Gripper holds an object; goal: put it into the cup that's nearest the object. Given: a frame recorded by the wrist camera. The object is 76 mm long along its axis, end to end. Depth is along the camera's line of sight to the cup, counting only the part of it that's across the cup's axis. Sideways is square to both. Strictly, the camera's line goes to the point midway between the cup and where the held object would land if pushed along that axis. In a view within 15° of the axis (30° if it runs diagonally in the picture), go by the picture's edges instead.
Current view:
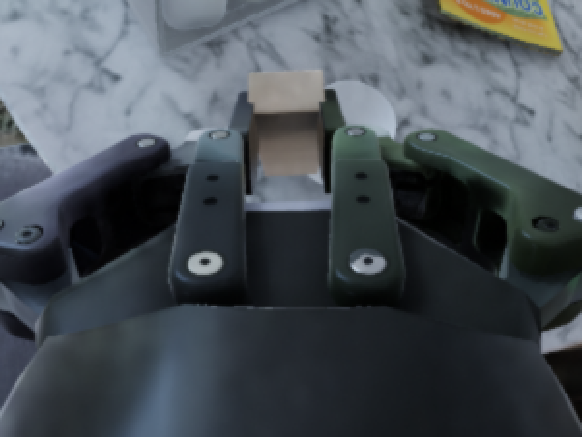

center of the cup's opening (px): (355, 118)
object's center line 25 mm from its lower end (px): (289, 142)
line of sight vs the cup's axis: 32 degrees
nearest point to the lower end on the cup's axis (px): (359, 112)
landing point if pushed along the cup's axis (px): (288, 165)
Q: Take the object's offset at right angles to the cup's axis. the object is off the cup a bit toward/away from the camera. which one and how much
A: toward, 42.2 mm
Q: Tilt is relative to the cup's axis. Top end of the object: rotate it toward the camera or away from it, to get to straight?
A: Away
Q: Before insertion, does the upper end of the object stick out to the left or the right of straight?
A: left
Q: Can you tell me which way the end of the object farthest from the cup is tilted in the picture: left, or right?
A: Left
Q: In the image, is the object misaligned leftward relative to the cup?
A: Yes
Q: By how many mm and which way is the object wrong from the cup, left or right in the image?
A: 16.7 mm left
